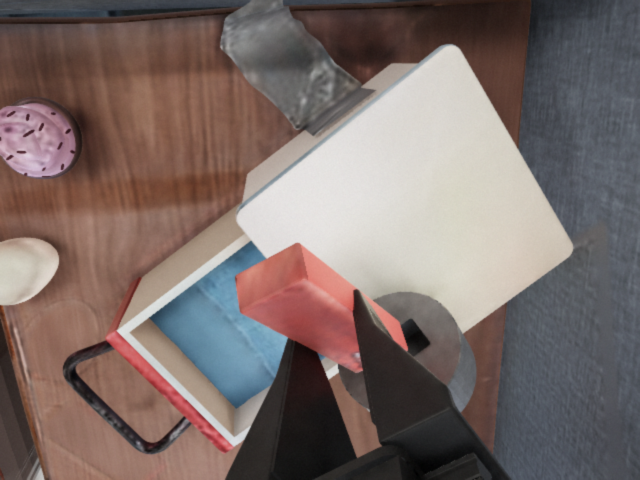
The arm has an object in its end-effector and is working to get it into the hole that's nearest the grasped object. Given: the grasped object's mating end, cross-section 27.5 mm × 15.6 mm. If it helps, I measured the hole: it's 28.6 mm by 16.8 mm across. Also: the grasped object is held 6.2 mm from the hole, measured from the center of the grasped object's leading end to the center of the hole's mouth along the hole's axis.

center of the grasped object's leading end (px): (377, 347)
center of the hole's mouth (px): (395, 348)
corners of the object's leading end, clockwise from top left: (348, 343), (399, 320), (409, 351), (356, 374)
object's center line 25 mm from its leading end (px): (352, 331)
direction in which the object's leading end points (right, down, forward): [0.51, 0.43, 0.75]
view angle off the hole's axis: 29°
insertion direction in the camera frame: [0.43, 0.53, 0.73]
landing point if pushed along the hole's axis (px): (382, 352)
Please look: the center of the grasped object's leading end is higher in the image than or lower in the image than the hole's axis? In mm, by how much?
0.7 mm lower
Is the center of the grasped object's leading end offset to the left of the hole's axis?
yes
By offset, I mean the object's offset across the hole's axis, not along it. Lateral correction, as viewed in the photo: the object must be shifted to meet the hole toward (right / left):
Right
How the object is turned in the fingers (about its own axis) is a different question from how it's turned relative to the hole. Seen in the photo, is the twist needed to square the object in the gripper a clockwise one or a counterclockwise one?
It's a counterclockwise twist.
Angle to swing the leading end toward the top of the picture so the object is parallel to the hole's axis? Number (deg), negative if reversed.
-5
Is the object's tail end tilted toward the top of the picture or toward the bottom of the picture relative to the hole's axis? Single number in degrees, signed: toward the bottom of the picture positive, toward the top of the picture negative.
5
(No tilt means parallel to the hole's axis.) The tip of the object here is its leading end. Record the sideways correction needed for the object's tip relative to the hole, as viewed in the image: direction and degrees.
Left, 5°
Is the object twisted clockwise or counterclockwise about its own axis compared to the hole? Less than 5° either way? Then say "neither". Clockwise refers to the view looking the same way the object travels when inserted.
clockwise
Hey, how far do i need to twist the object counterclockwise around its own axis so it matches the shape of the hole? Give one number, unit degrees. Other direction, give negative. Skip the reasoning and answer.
17
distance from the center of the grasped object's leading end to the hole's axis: 6.6 mm
